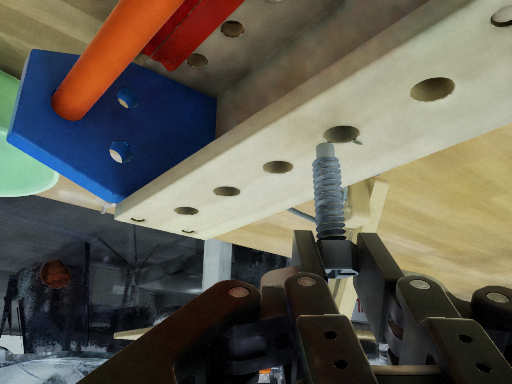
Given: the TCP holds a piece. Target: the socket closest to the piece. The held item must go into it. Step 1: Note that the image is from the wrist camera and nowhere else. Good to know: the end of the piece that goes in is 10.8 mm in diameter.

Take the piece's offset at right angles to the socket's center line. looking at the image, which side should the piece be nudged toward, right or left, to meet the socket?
right
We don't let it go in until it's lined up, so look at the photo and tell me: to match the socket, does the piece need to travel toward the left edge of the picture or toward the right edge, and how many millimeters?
Toward the right edge, 6.8 mm
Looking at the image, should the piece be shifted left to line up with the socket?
No
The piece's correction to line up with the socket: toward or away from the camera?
Away
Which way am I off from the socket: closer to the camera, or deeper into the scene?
Closer to the camera.
